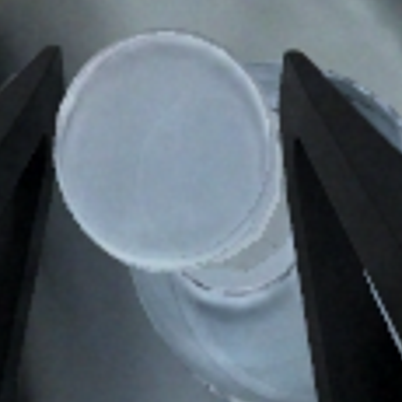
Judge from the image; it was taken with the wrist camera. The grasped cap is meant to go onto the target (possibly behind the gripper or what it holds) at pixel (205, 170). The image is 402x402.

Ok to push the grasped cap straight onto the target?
Not yet. Swing the grasped cap's rear end 24 degrees left and 9 degrees up in the image, pivoting on its leading end. Then slide it straight on.

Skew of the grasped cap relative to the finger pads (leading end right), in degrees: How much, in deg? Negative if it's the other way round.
-1
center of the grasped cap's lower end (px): [169, 148]
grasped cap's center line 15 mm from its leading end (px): [171, 139]
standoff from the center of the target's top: 20 mm
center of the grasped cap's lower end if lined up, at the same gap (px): [171, 147]
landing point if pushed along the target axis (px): [203, 171]
